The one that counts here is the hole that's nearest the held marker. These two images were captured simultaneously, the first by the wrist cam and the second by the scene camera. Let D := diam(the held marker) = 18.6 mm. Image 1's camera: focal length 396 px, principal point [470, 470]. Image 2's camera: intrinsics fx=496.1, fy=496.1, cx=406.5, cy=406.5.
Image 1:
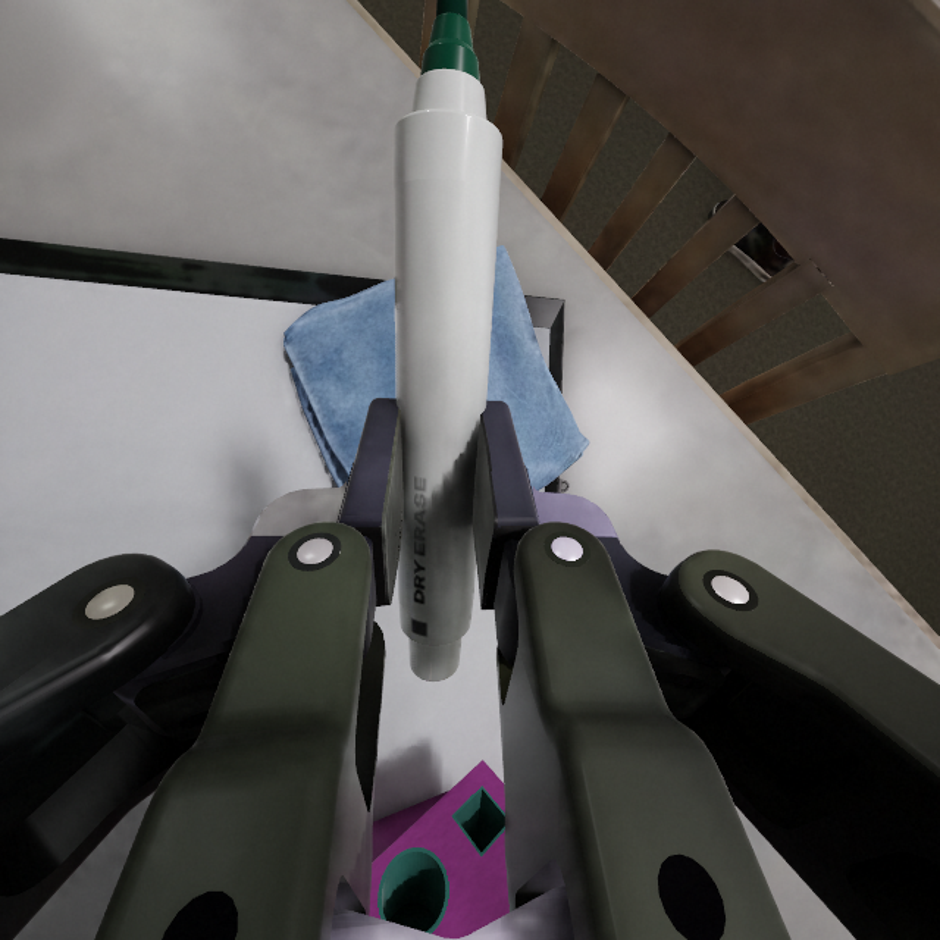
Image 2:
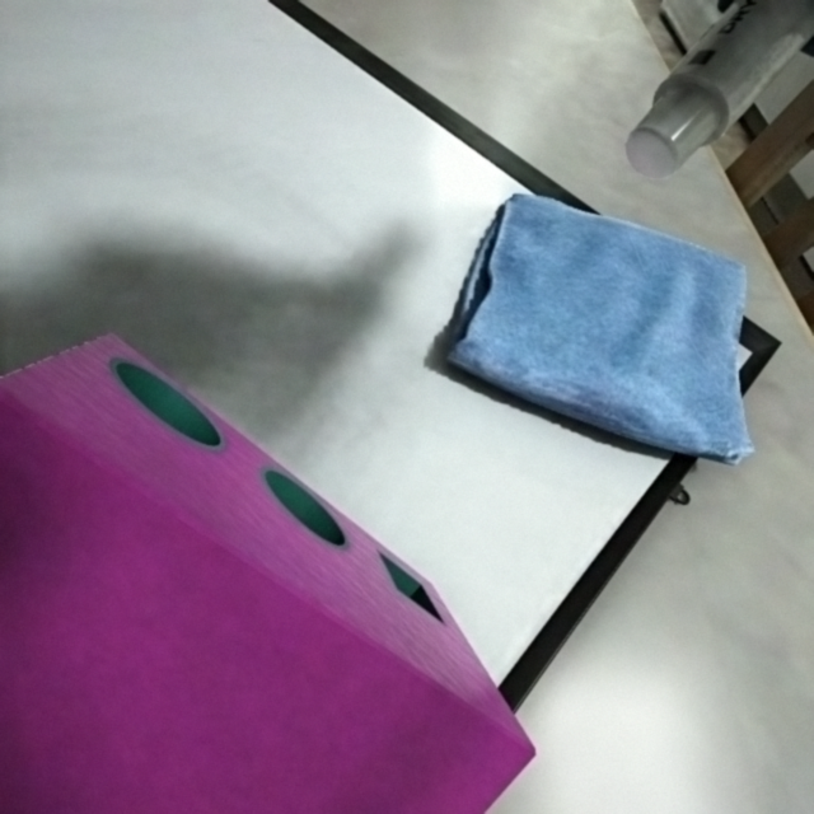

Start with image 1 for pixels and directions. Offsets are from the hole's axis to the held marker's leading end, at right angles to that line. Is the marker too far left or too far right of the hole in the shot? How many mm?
Right, 3 mm

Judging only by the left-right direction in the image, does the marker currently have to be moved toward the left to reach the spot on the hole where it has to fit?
Yes

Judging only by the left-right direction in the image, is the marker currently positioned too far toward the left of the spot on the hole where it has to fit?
No
